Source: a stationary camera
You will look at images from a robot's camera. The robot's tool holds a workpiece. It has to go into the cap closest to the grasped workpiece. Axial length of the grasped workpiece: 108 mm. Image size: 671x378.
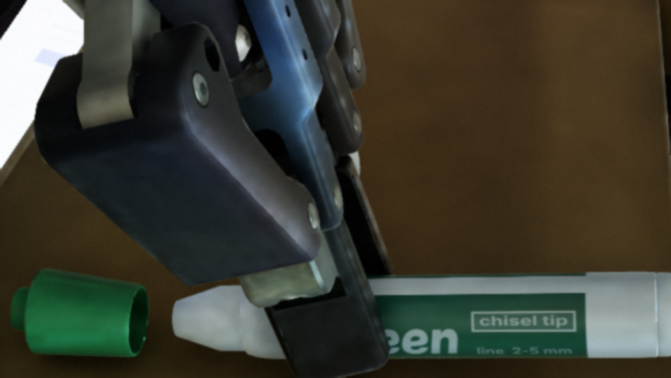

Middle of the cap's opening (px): (138, 320)
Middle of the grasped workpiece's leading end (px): (177, 318)
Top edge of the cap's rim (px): (142, 287)
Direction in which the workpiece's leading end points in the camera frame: [-0.98, 0.03, 0.20]
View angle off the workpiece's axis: 72 deg
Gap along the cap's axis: 8.2 mm
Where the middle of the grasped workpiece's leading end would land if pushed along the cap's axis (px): (142, 314)
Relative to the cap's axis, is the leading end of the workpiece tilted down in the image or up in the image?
Down
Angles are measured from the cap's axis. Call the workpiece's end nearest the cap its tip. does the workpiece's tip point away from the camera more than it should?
yes
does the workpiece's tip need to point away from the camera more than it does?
no
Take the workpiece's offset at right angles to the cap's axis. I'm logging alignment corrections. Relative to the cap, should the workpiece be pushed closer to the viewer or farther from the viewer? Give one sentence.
It should be pushed closer to the viewer.
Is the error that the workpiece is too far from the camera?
Yes
